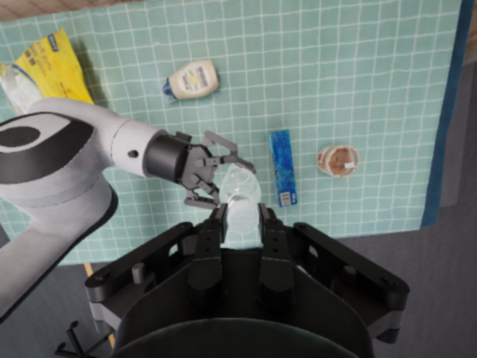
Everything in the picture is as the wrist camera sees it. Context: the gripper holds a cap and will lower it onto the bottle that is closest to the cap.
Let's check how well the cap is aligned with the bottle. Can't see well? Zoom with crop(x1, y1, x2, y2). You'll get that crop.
crop(200, 170, 300, 270)
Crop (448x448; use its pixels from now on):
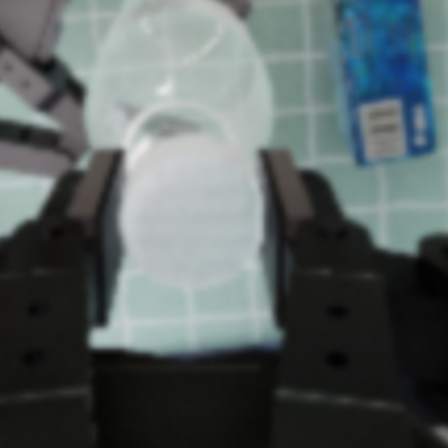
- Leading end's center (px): (191, 197)
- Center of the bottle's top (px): (180, 174)
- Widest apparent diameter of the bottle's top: 106 px
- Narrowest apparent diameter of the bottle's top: 98 px
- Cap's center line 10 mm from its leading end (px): (191, 217)
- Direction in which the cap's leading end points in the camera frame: [0.03, -0.22, 0.98]
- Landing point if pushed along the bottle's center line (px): (190, 166)
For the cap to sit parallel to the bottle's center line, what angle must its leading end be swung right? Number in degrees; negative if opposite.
-1
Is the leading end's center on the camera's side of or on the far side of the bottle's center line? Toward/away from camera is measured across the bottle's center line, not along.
Camera's side
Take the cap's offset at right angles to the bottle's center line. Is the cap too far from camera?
No
